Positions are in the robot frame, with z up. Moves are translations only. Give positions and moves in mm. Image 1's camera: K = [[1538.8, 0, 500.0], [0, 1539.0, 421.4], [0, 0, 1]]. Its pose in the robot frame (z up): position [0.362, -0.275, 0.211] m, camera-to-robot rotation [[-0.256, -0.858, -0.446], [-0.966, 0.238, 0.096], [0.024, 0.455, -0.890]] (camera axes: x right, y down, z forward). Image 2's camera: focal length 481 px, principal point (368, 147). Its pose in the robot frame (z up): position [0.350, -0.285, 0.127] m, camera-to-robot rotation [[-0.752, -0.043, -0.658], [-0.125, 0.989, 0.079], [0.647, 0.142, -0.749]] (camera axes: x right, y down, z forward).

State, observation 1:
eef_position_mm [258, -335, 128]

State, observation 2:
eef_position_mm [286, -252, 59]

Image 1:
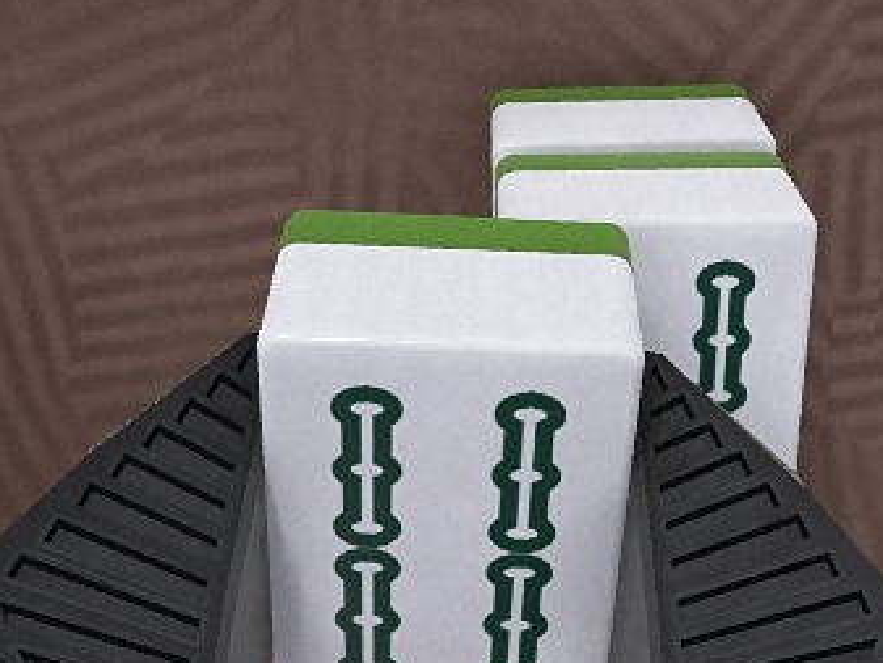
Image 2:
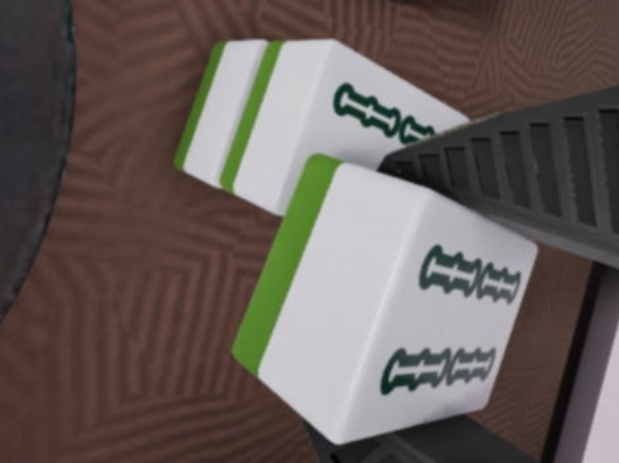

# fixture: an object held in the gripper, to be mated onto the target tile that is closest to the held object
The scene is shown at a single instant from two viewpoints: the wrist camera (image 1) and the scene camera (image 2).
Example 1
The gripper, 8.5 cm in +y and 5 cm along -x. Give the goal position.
[236, -167, 59]
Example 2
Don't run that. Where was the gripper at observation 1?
[258, -335, 128]
